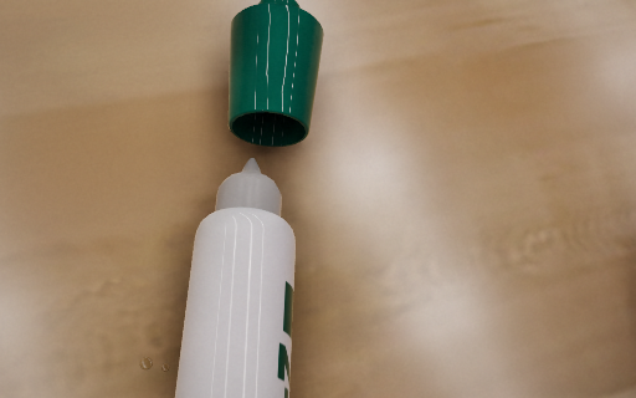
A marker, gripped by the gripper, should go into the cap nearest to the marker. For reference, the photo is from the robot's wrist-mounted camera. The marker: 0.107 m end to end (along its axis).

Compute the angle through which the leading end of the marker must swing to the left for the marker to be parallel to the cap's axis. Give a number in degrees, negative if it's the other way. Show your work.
Leading end at (252, 159)
30 mm back along its center line: (240, 307)
If it were straight, that would be at (237, 317)
The difference has a component of 2.0 px to the right
At about 5.91 px/mm, that's 2.0 / 5.91 = 0.3 mm
Its tail end leans asin(0.3 / 30) = 1° that way, so its leading end points to the left
Final answer: -1
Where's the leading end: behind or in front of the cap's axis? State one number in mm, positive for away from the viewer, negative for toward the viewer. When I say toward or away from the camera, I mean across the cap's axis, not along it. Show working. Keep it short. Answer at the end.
Leading end at (252, 159), cap at (268, 129)
Gap along the axis ≈ 4.5 mm
Pushed straight in, it lands at (254, 137)
Its miss has a component of 9.3 px away from the viewer
Scale that way ≈ 2.36 px/mm
Offset = 9.3 / 2.36 = 3.9 mm
Final answer: +3.9
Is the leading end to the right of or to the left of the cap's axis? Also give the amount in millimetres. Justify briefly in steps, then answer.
Leading end at (252, 159), cap at (268, 129)
Gap along the axis ≈ 4.5 mm
Pushed straight in, it lands at (254, 137)
Its miss has a component of 13.7 px to the left
Scale that way ≈ 5.34 px/mm
Offset = 13.7 / 5.34 = 2.6 mm
Final answer: left, 2.6 mm
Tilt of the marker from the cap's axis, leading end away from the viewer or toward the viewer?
away
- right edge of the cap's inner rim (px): (305, 133)
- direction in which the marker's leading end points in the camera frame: [0.02, -0.85, 0.53]
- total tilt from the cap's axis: 10°
